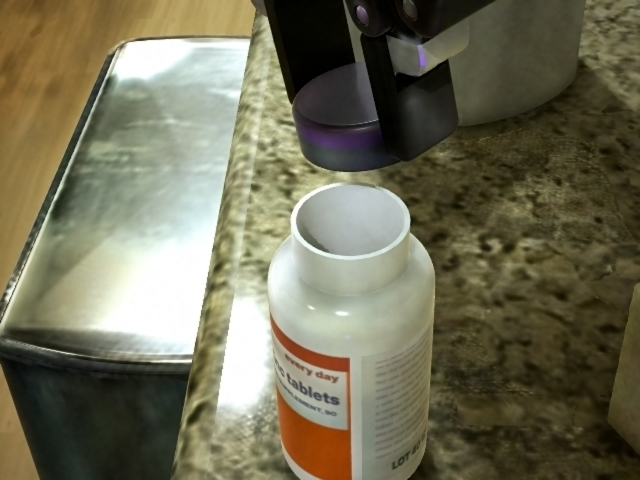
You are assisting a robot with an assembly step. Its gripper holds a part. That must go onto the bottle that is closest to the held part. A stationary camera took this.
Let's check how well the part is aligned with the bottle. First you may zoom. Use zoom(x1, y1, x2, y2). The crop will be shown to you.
zoom(240, 30, 500, 290)
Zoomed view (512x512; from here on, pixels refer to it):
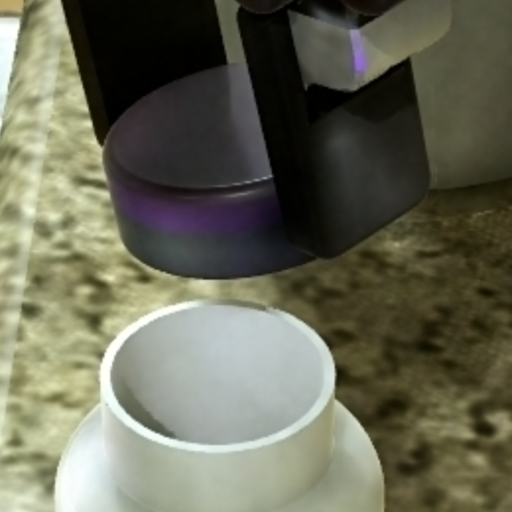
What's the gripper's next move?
Tilt the part's top 10° to the right and 6° nearer to the camera, pivoting on its lower end. Move the part 6 mm to the left and 13 mm nearer to the camera. Then guide it straight on.
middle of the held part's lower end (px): (254, 205)
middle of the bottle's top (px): (217, 372)
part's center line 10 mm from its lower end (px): (242, 144)
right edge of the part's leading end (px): (392, 183)
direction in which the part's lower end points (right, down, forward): [0.20, 0.80, 0.56]
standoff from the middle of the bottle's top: 20 mm
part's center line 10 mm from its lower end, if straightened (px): (254, 147)
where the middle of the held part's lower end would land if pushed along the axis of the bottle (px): (254, 313)
